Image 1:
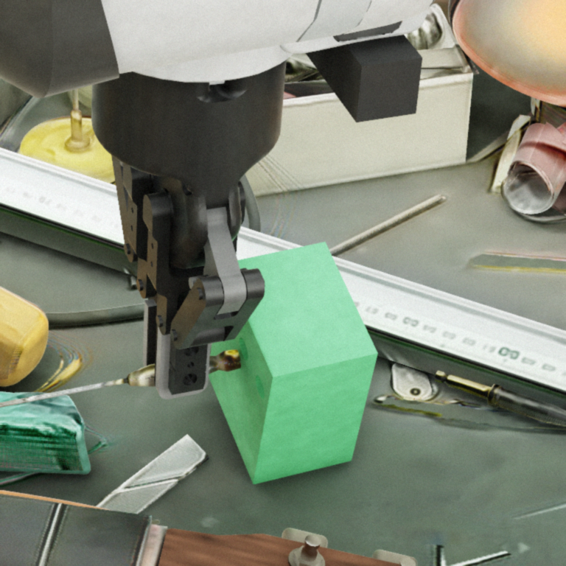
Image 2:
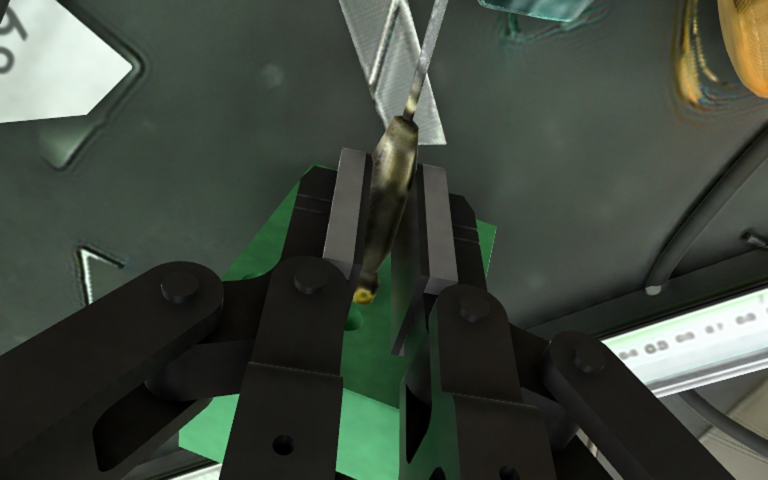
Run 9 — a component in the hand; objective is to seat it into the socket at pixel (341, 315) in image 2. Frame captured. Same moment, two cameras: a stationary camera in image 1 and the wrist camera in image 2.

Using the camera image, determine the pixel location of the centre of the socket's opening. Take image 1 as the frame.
(243, 349)

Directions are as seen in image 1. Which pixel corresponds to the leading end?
(240, 358)

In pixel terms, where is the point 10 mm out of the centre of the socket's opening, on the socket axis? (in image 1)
(221, 353)

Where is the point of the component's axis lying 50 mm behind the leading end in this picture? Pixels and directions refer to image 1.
(129, 379)

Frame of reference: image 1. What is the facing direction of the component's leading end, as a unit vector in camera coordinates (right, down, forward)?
[0.93, -0.17, 0.32]

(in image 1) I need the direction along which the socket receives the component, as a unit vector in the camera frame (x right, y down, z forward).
[0.93, -0.20, 0.30]

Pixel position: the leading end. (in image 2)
(356, 295)

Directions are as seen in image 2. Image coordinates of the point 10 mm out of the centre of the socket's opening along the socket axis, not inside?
(349, 286)

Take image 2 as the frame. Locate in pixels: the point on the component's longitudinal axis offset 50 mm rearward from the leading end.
(405, 124)

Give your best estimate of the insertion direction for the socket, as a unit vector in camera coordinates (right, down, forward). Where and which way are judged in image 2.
[-0.22, 0.76, 0.61]

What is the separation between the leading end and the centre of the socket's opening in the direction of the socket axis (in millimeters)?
0.5 mm

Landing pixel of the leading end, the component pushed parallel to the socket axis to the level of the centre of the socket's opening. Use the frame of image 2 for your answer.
(356, 296)

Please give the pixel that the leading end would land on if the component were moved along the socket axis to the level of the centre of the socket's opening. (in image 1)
(241, 358)

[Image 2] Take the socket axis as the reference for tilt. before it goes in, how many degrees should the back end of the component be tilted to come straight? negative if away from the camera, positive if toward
-2°

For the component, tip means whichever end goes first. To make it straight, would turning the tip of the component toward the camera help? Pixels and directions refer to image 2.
Yes

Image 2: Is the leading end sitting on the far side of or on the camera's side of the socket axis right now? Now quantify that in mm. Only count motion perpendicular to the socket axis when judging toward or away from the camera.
far side, 7.8 mm

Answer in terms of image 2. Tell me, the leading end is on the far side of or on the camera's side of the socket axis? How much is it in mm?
far side, 7.8 mm

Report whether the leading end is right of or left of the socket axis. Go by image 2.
right

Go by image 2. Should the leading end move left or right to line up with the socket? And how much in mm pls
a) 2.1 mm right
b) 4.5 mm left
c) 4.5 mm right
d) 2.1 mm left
d

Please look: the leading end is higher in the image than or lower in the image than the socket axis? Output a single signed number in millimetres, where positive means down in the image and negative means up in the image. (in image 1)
+3.6
